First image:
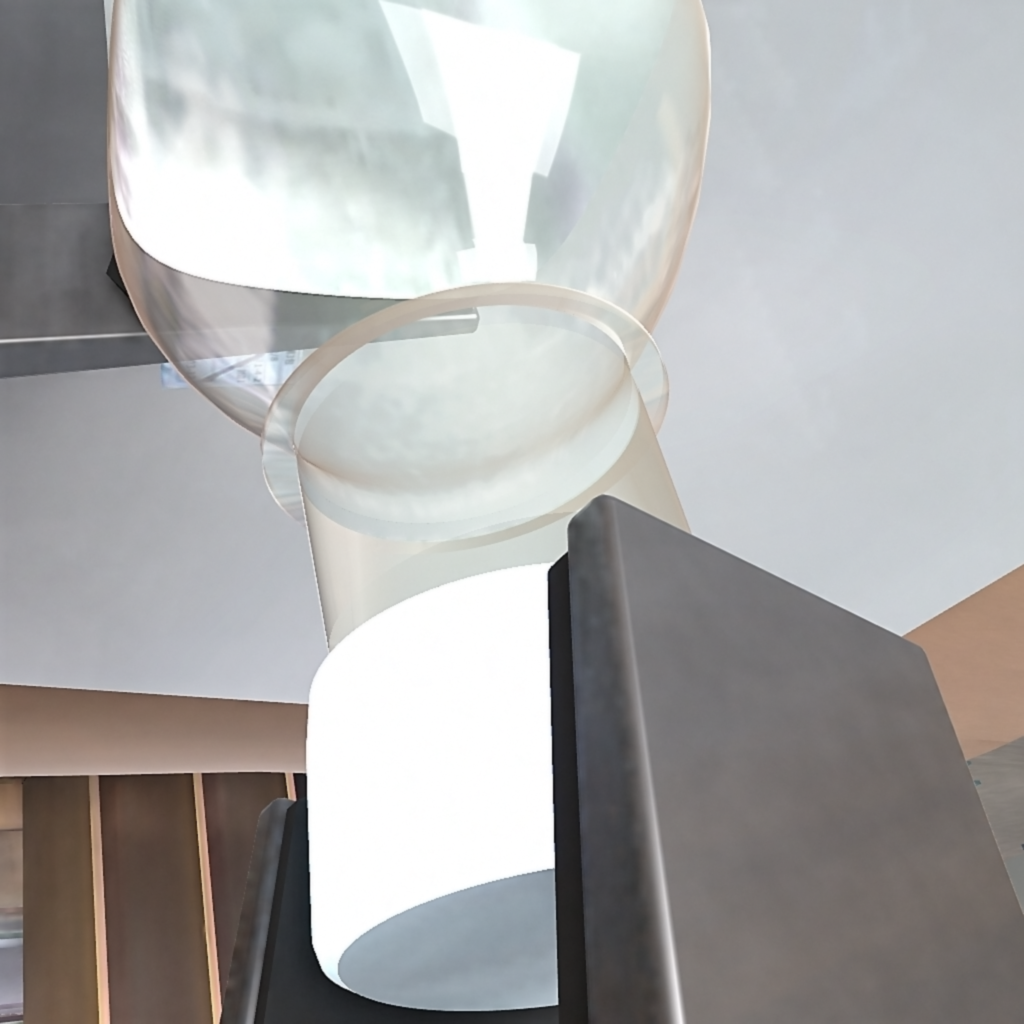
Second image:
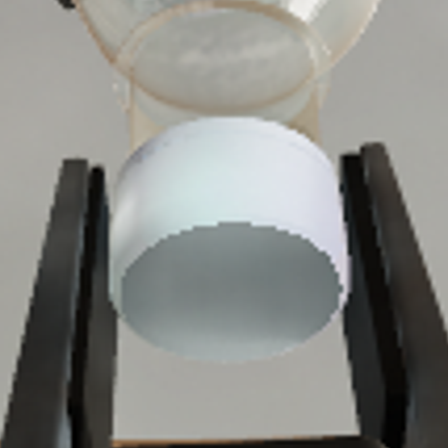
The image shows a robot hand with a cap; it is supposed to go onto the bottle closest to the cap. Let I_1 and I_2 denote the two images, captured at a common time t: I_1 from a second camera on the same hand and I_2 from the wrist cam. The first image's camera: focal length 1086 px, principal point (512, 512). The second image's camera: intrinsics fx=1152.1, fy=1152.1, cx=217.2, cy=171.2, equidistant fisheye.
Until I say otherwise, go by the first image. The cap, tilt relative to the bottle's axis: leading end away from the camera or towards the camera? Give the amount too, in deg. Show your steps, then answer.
Leading end at (537, 691)
10 mm back along its center line: (555, 805)
If it were straight, that would be at (568, 807)
The difference has a component of 3.6 px towards the camera
At about 3.69 px/mm, that's 3.6 / 3.69 = 1.0 mm
Its back end leans asin(1.0 / 10) = 6° that way, so its leading end points away from the camera
=> Away, 6 deg
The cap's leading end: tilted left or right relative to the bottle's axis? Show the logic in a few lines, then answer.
Leading end at (537, 691)
10 mm back along its center line: (555, 805)
If it were straight, that would be at (568, 807)
The difference has a component of 11.8 px left
At about 12.86 px/mm, that's 11.8 / 12.86 = 0.9 mm
Its back end leans asin(0.9 / 10) = 5° that way, so its leading end points right
=> Right
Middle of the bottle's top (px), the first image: (519, 620)
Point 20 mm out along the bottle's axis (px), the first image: (580, 848)
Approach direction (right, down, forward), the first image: [-0.23, -0.82, 0.52]
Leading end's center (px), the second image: (226, 199)
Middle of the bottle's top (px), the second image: (225, 167)
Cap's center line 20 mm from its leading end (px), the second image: (230, 295)
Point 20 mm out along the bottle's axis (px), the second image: (228, 268)
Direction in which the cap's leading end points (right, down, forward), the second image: [-0.03, -0.71, 0.70]
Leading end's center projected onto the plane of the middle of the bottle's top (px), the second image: (225, 167)
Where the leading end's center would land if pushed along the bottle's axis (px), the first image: (518, 620)
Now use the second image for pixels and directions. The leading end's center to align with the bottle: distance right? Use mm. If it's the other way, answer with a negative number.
0.0
